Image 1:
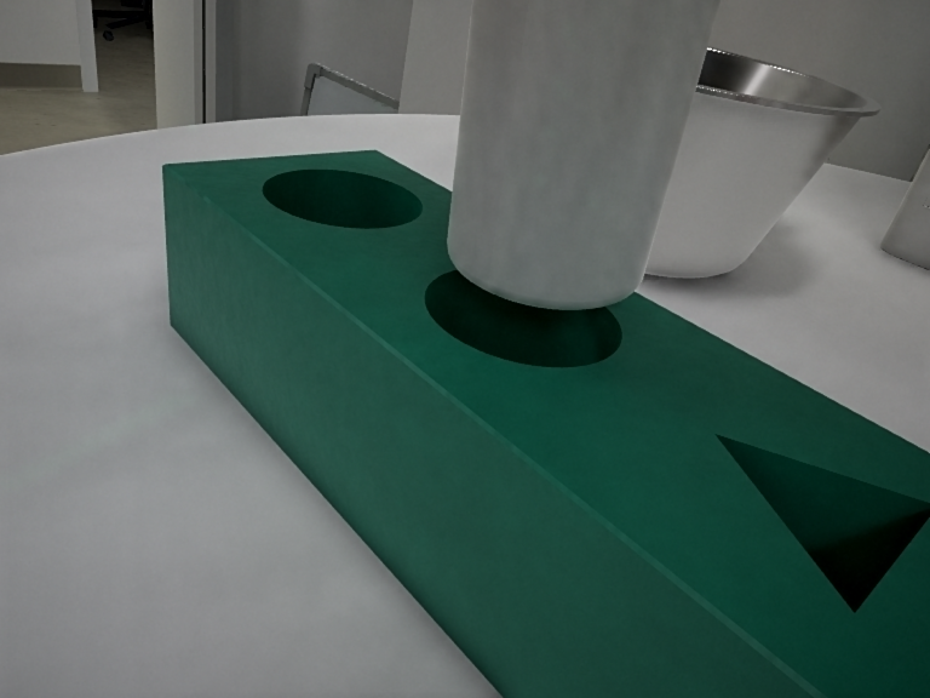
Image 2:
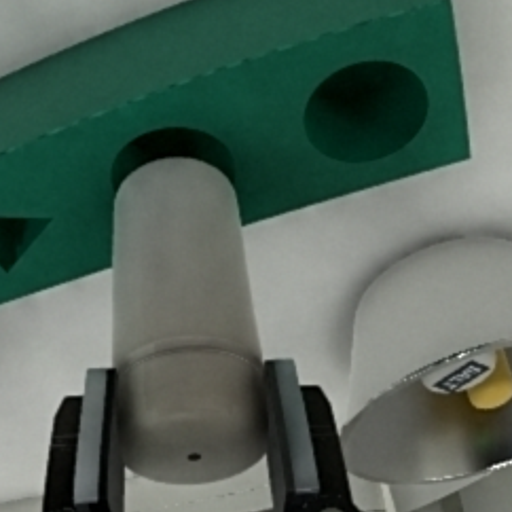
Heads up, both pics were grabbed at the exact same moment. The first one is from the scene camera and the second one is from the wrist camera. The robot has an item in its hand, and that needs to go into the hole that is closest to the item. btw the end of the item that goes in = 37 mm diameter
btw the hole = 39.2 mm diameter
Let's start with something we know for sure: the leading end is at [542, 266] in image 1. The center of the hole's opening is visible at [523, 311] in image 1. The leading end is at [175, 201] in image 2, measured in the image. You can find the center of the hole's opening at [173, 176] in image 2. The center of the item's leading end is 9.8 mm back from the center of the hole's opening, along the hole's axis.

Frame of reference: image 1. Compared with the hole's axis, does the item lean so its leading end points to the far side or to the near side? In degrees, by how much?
3° to the far side
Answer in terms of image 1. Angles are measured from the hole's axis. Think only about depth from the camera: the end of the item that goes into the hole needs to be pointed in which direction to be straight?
Toward the camera
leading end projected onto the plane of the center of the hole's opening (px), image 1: [531, 311]
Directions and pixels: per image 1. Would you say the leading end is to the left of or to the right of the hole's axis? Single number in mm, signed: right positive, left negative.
1.4
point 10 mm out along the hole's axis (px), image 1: [535, 265]
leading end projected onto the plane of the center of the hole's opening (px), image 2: [173, 180]
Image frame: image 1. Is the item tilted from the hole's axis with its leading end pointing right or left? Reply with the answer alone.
right
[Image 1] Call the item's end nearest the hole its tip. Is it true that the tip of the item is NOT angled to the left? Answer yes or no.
yes
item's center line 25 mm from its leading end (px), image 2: [179, 260]
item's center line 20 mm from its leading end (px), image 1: [562, 162]
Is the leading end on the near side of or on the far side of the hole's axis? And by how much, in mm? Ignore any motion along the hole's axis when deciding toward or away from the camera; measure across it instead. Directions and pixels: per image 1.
0.9 mm to the far side
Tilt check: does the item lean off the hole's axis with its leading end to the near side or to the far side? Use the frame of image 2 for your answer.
far side
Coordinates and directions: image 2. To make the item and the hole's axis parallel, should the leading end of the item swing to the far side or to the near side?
near side
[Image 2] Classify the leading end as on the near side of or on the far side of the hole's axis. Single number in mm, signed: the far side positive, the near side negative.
1.7
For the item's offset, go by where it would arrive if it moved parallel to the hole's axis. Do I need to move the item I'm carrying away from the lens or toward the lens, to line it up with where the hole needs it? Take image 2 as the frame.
I need to move it toward the lens.
